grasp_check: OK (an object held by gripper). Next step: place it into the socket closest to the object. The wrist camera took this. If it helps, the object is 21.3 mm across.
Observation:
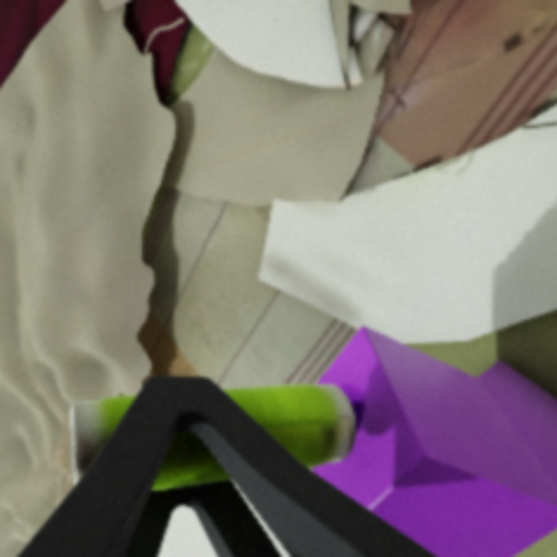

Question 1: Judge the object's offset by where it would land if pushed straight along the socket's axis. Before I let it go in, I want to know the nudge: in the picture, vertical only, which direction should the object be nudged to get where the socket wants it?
Up
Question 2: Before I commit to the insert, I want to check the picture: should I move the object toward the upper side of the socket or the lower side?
Move it toward the upper side in the picture.
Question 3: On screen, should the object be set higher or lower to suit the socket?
higher
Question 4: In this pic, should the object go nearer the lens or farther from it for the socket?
Farther
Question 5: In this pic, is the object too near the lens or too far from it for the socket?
Too near
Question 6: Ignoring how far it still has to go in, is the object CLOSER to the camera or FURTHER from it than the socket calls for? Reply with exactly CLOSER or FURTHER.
CLOSER
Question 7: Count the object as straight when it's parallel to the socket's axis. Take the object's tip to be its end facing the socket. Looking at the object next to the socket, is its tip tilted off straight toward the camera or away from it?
Its tip is tilted off away from the camera.
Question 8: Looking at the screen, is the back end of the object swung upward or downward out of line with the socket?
downward
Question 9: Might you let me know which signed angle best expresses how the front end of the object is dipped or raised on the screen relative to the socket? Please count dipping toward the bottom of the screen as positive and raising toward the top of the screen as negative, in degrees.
-22.6°
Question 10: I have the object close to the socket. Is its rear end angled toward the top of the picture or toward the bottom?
Bottom
